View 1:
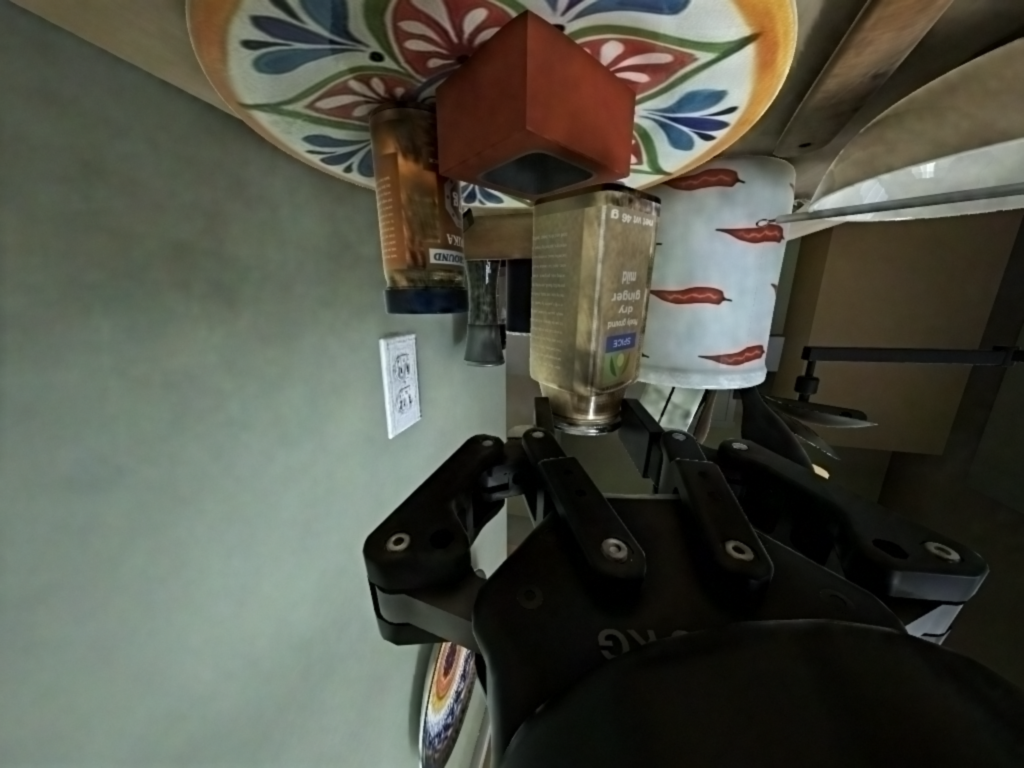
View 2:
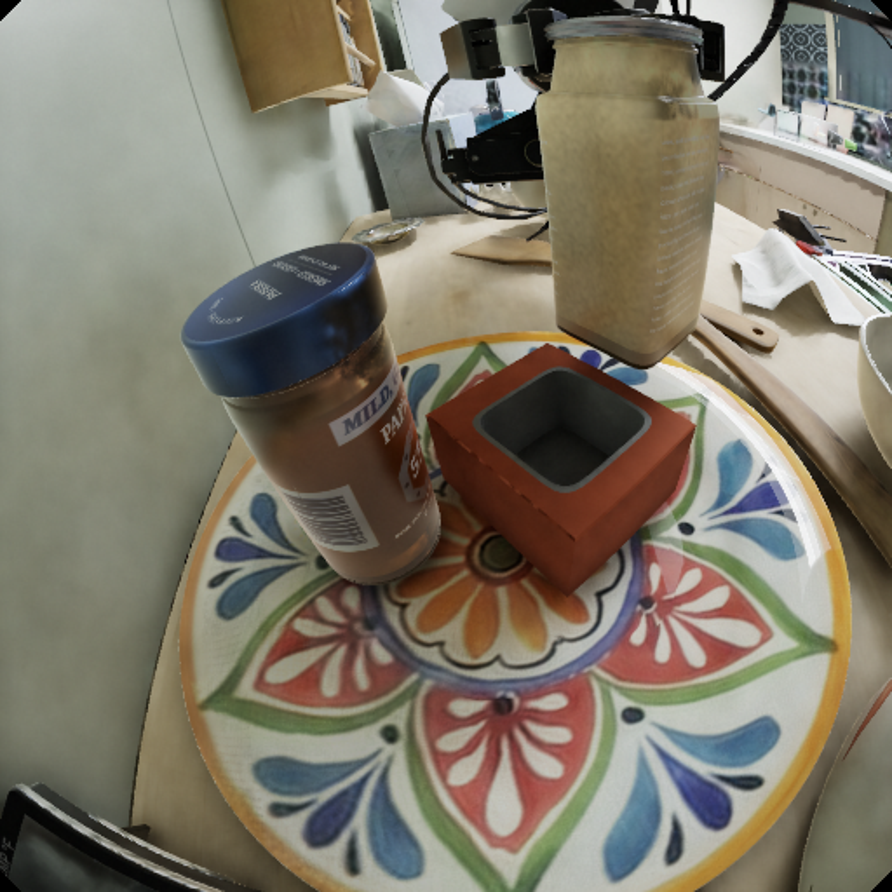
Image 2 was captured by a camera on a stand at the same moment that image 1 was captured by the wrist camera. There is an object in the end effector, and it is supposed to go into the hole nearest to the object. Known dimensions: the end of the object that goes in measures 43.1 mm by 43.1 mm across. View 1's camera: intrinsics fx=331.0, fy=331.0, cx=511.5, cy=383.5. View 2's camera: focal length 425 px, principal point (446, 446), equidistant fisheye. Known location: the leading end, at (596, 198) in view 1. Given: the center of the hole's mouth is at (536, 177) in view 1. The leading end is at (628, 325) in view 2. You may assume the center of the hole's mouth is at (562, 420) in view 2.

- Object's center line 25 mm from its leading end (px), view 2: (631, 265)

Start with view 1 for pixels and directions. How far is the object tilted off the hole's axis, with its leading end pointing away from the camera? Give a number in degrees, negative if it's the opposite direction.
-4

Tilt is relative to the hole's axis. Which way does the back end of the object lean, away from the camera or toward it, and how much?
Away from the camera, 4 degrees.

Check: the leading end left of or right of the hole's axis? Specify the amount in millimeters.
29 mm right

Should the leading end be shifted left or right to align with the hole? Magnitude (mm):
29 mm left
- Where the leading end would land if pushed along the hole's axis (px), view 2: (624, 366)
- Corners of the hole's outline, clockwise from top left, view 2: (471, 421), (559, 365), (652, 419), (565, 494)

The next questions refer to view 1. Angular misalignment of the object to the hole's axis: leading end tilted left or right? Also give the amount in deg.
1° right
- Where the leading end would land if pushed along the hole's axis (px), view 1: (599, 149)
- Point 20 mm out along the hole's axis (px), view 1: (535, 219)
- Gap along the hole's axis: 19 mm
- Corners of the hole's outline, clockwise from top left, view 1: (475, 178), (537, 149), (598, 176), (535, 196)

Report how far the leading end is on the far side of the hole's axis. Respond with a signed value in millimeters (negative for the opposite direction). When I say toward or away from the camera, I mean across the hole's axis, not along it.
-29
